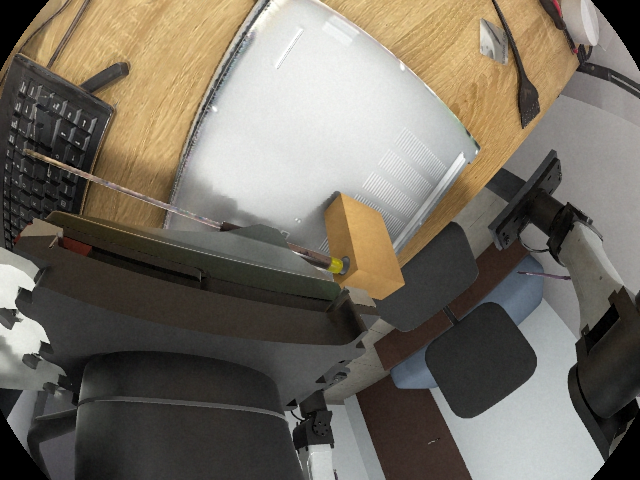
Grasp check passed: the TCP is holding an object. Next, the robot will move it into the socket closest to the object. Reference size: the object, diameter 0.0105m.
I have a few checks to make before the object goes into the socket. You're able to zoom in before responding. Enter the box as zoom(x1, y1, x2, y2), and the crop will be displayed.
zoom(280, 210, 380, 310)
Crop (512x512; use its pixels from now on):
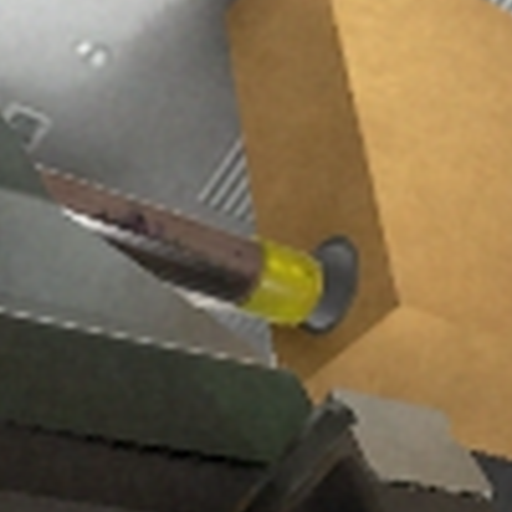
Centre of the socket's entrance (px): [327, 285]
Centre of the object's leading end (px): [305, 292]
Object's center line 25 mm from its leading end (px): [154, 242]
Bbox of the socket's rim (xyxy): [301, 245, 353, 326]
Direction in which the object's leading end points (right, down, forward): [0.82, 0.31, 0.47]
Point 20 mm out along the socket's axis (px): [205, 247]
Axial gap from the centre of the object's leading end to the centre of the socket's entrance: 0.9 mm
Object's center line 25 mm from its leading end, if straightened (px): [152, 244]
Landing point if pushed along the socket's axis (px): [310, 294]

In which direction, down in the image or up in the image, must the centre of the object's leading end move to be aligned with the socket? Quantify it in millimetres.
Up, 1.8 mm

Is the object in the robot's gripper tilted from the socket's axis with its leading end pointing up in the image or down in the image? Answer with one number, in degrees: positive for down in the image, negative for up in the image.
1

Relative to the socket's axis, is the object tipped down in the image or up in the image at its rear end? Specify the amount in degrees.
Up, 1 degree

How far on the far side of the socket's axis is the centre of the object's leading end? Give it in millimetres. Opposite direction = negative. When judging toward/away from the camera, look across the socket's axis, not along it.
3.2

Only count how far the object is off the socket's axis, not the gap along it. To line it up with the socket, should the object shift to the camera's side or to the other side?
the camera's side
